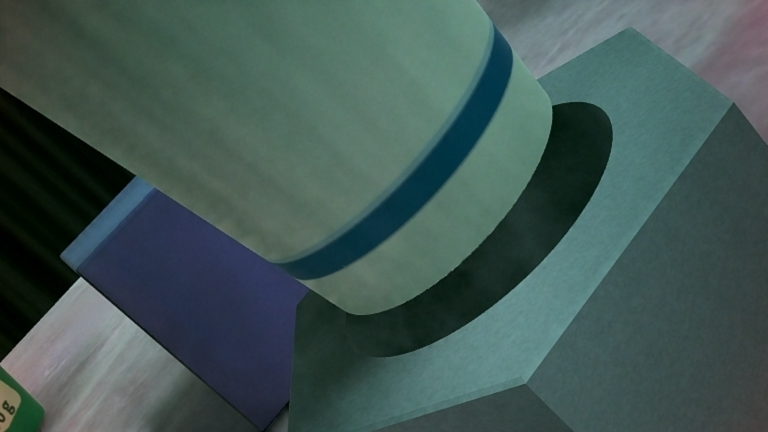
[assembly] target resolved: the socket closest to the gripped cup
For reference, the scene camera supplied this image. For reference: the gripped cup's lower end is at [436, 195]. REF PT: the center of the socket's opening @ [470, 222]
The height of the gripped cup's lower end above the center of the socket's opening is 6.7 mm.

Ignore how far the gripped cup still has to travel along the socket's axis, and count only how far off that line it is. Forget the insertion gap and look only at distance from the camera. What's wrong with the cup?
Too far from the camera.

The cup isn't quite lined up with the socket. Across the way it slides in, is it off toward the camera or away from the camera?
away

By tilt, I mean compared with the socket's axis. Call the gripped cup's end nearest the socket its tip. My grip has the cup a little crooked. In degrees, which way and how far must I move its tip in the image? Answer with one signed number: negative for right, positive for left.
3.2°

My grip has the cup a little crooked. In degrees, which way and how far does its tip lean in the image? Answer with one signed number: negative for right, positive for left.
-3.2°
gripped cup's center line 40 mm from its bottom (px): [268, 39]
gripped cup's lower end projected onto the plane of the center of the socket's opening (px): [461, 221]
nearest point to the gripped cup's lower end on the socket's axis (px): [445, 196]
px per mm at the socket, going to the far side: 2.2
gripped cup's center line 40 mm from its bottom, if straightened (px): [276, 27]
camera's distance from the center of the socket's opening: 16.9 cm
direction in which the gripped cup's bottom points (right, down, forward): [0.70, 0.62, 0.36]
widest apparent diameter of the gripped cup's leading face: 298 px
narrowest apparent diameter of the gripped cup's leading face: 116 px
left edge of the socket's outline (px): [347, 338]

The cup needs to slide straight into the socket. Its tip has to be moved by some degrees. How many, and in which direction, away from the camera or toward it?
2.7 degrees, toward the camera.

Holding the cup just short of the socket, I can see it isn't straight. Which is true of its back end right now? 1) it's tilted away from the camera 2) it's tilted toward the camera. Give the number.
2
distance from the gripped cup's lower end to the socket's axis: 3.5 mm
